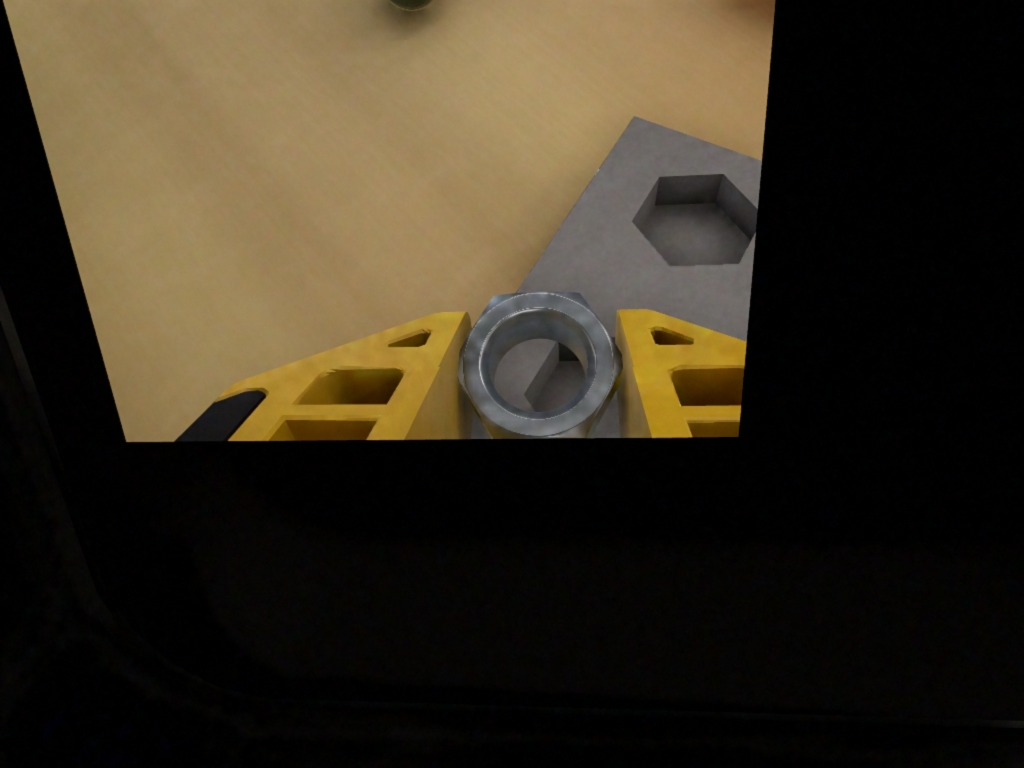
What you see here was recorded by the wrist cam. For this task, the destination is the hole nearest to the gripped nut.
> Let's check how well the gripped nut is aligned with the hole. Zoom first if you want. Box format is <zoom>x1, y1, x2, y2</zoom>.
<zoom>270, 230, 770, 730</zoom>
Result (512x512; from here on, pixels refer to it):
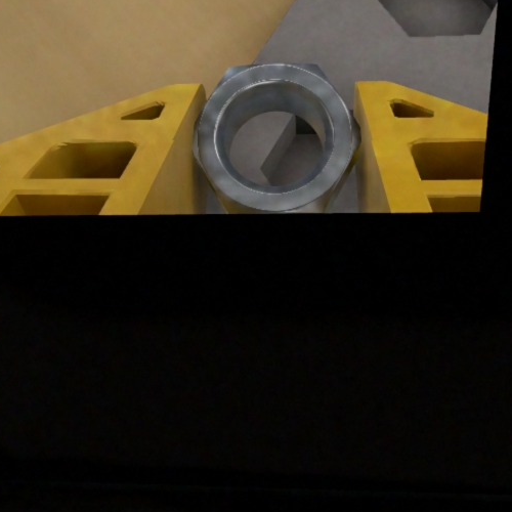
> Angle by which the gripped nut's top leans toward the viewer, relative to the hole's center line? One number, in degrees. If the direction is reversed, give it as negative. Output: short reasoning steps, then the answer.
If it were straight, the gripped nut would be seen about 26° from end-on
It's seen about 16° from end-on
Its top leans 26 - 16 = 10° toward the viewer, so its lower end points away from the viewer
=> 10
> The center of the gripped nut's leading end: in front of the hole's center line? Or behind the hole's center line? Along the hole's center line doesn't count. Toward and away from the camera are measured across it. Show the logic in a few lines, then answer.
Lower end at [276, 158], hole at [334, 166]
Gap along the axis ≈ 19.8 mm
Pushed straight in, it lands at [280, 206]
Its miss has a component of 40.1 px toward the viewer
Scale that way ≈ 5.07 px/mm
Offset = 40.1 / 5.07 = 7.9 mm
=> In front
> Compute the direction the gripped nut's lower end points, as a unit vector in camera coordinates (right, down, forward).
[0.07, 0.28, 0.96]
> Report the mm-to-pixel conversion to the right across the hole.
5.5
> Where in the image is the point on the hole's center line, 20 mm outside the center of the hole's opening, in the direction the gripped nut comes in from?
[338, 112]
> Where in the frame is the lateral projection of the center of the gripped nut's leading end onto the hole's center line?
[338, 113]
